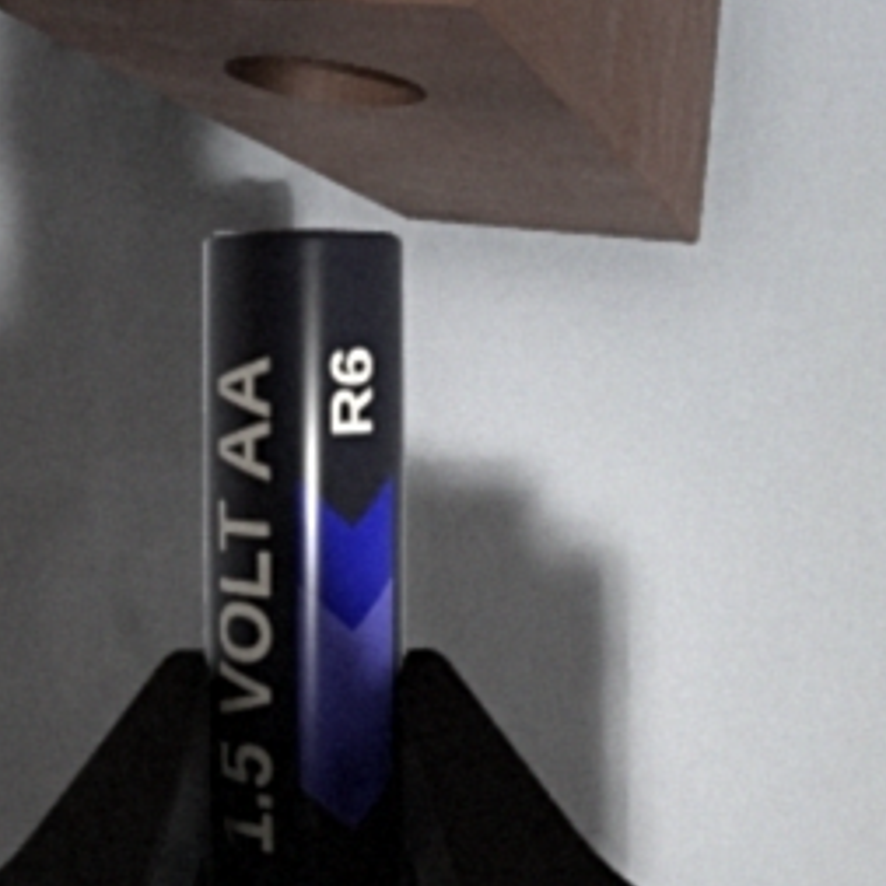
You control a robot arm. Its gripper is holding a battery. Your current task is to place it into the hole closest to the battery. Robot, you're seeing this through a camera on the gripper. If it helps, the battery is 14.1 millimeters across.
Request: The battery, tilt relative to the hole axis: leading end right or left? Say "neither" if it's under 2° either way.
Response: Left
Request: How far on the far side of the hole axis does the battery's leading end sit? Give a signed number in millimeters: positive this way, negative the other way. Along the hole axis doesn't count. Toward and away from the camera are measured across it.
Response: 0.5
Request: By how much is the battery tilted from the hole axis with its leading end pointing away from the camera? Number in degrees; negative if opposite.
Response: -2
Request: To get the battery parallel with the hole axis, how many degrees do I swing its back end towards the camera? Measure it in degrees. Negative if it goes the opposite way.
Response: 2
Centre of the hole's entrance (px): (324, 82)
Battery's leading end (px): (303, 232)
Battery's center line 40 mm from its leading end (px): (306, 786)
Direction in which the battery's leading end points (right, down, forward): [0.00, -0.99, 0.14]
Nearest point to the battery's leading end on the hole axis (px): (302, 231)
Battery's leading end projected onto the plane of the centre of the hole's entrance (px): (325, 84)
